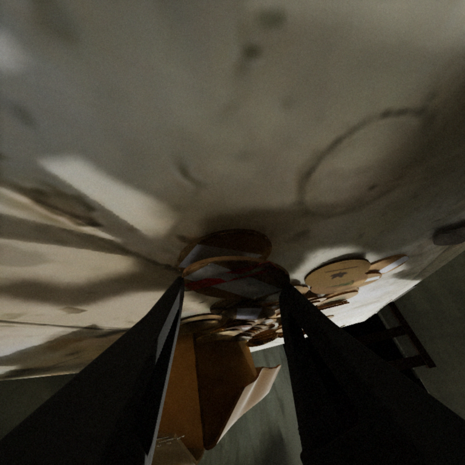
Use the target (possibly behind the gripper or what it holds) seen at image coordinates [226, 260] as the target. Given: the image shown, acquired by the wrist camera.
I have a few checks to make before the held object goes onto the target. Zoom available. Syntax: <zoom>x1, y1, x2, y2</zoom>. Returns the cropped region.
<zoom>130, 150, 350, 370</zoom>
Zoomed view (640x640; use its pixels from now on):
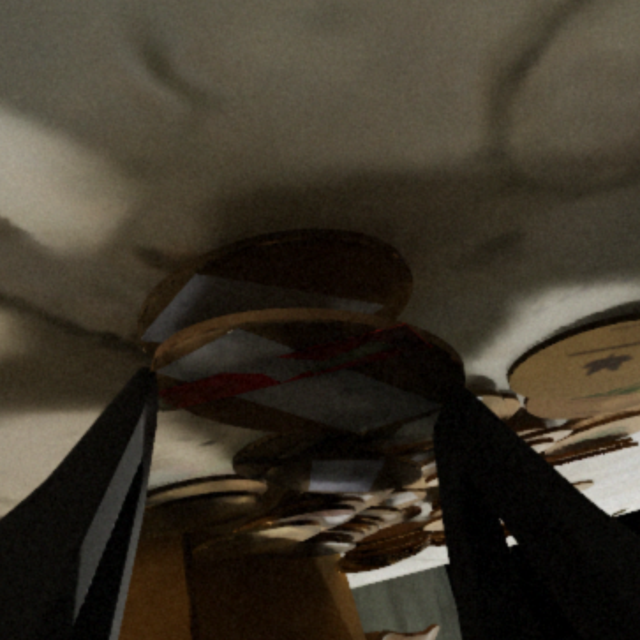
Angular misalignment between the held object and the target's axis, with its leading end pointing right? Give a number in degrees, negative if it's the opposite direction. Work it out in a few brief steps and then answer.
Leading end at (307, 379)
10 mm back along its center line: (306, 434)
If it were straight, that would be at (319, 433)
The difference has a component of 13.5 px left
At about 5.78 px/mm, that's 13.5 / 5.78 = 2.3 mm
Its back end leans asin(2.3 / 10) = 13° that way, so its leading end points right
Final answer: 13
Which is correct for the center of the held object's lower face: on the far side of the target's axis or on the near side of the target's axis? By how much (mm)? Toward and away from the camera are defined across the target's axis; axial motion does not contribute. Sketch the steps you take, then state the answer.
Leading end at (307, 379), target at (280, 321)
Gap along the axis ≈ 14.7 mm
Pushed straight on, it lands at (291, 309)
Its miss has a component of 9.2 px to the near side
Scale that way ≈ 2.33 px/mm
Offset = 9.2 / 2.33 = 3.9 mm
Final answer: Near side, 3.9 mm
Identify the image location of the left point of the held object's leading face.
(158, 380)
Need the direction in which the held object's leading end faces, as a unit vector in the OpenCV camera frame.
[0.03, -0.82, 0.56]
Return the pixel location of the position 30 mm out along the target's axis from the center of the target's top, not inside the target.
(313, 473)
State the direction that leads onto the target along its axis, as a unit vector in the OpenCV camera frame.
[-0.21, -0.80, 0.57]
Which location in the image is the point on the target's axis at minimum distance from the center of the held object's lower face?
(295, 390)
